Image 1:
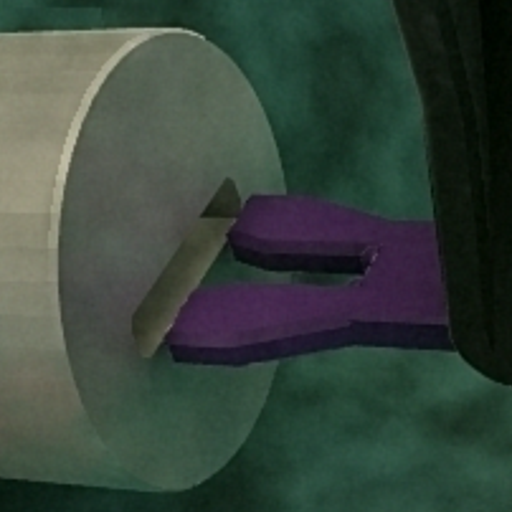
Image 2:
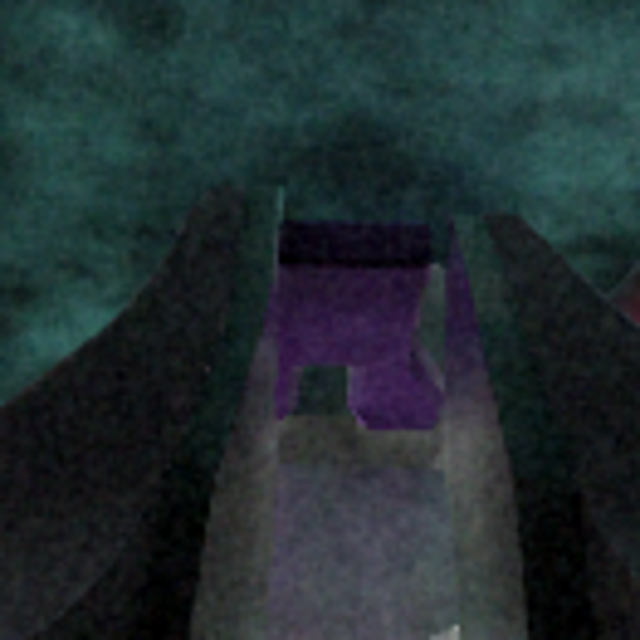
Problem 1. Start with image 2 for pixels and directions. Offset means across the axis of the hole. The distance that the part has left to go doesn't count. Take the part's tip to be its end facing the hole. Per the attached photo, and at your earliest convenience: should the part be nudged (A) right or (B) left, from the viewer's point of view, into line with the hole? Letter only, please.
A

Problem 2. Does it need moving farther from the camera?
No.

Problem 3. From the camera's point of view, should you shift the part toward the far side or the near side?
The near side
